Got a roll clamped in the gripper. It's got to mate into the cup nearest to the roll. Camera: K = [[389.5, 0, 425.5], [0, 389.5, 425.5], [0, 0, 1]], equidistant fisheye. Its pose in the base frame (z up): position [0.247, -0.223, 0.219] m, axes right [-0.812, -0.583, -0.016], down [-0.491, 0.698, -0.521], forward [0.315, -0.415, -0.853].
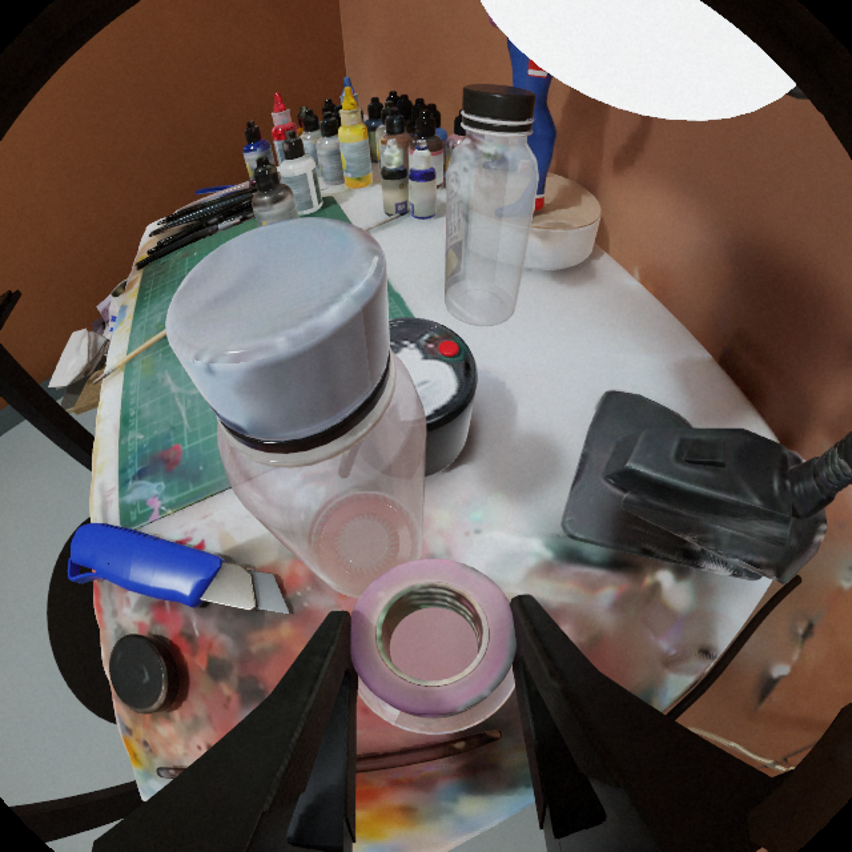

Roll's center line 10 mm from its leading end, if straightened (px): (433, 647)

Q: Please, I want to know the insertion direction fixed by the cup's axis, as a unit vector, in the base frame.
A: [0.00, 0.00, -1.00]

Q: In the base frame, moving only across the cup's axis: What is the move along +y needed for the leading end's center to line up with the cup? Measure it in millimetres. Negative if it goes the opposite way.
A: 0.7
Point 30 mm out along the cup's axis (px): (436, 653)
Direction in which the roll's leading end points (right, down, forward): [0.04, 0.71, 0.70]
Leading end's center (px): (433, 647)
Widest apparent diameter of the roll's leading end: 148 px
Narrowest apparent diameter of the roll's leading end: 136 px

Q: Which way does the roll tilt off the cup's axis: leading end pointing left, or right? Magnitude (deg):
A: 1° right
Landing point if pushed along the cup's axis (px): (433, 646)

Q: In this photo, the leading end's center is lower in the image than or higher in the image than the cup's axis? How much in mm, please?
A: 1.2 mm higher

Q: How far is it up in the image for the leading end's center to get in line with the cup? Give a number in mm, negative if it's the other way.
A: -1.2

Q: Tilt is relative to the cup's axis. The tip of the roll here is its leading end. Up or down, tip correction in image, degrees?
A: Up 14°

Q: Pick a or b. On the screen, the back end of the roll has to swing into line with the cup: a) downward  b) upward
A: a

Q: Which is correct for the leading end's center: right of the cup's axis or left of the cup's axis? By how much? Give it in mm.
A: 0.5 mm left

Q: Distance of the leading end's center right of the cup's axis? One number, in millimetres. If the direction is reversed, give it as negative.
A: -0.5
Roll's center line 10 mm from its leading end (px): (432, 639)

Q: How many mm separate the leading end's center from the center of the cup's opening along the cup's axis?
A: Unclear from nearly end-on: roughly 2 to 15 mm. A side view would help.

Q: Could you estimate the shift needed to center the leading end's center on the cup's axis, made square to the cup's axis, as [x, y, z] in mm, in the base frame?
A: [-1.1, 0.7, 0.0]
